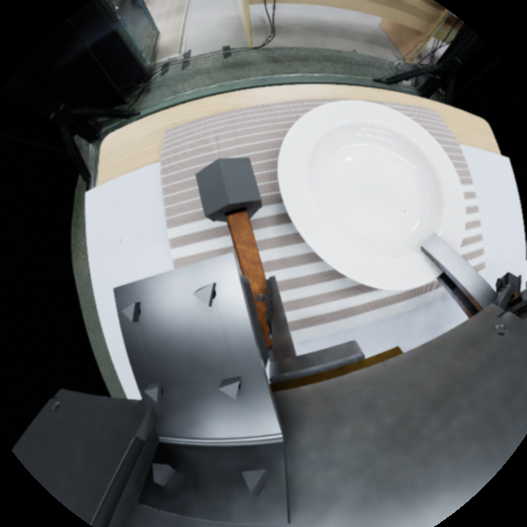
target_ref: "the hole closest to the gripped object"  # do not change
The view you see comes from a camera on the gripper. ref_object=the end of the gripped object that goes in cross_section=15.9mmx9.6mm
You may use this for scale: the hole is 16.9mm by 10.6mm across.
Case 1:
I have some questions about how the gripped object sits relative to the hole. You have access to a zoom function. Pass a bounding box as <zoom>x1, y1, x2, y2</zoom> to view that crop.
<zoom>180, 180, 280, 280</zoom>
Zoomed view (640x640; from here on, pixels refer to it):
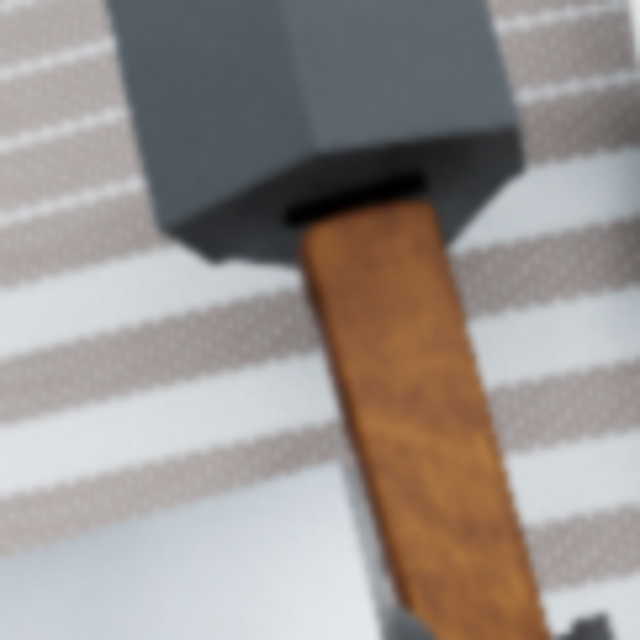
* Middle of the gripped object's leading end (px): [358, 217]
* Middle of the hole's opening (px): [353, 200]
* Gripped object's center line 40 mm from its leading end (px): [457, 566]
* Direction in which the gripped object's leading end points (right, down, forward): [-0.28, -0.96, -0.01]
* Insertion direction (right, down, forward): [-0.26, -0.96, -0.03]
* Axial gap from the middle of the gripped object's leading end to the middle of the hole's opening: 2.7 mm
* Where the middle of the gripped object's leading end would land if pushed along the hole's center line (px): [352, 195]
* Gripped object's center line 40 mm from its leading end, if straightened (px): [453, 567]
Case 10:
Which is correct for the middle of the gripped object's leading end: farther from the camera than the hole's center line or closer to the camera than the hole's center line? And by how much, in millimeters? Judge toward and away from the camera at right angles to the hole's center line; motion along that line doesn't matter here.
Unclear from this view: probably between 8.0 mm closer and 3.0 mm farther. A closer look or another angle would help.
